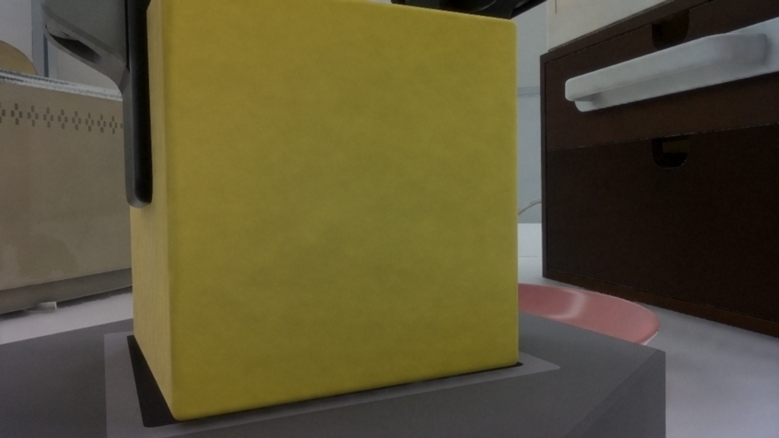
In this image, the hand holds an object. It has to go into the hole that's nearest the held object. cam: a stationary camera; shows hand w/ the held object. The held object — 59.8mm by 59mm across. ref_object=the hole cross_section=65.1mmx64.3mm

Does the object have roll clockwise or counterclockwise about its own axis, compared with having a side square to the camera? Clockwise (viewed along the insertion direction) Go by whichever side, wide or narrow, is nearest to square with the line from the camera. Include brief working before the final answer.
Across its lower end, its midline runs from (148, 371) to (436, 334)
Square to the camera, that would run from (152, 357) to (454, 344)
So it's rolled about 19° counterclockwise
Answer: counterclockwise

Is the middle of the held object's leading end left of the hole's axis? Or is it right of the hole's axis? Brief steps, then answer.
Lower end at (307, 350), hole at (302, 348)
Gap along the axis ≈ 0.6 mm
Pushed straight in, it lands at (307, 353)
Its miss has a component of 5.4 px right
Scale that way ≈ 4.97 px/mm
Offset = 5.4 / 4.97 = 1.1 mm
Answer: right

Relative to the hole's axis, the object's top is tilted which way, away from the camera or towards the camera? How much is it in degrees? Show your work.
Lower end at (307, 350)
50 mm back along its center line: (303, 99)
If it were straight, that would be at (300, 98)
The difference has a component of 0.2 px away from the camera
At about 0.71 px/mm, that's 0.2 / 0.71 = 0.3 mm
Its top leans asin(0.3 / 50) = 0° that way
Answer: 0°

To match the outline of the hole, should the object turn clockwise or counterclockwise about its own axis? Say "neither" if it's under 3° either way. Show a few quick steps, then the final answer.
Across its lower end, its midline runs from (148, 371) to (436, 334)
Matched to the hole, that would run from (148, 370) to (439, 335)
So it's rolled about 2° counterclockwise
Answer: neither

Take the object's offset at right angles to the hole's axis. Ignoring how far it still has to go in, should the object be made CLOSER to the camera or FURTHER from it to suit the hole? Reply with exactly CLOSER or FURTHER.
FURTHER

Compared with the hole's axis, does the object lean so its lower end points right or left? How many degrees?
left, 1°

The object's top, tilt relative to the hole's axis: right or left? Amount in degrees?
right, 1°
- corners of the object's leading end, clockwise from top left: (133, 338), (378, 312), (521, 365), (173, 424)
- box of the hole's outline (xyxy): [126, 307, 526, 428]
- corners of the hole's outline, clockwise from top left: (126, 335), (383, 307), (526, 365), (144, 428)
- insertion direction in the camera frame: [0.02, 1.00, 0.05]
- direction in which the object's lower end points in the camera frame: [0.01, 1.00, 0.04]
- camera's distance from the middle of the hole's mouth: 13.5 cm
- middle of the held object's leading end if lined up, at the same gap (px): (302, 345)
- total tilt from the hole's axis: 1°
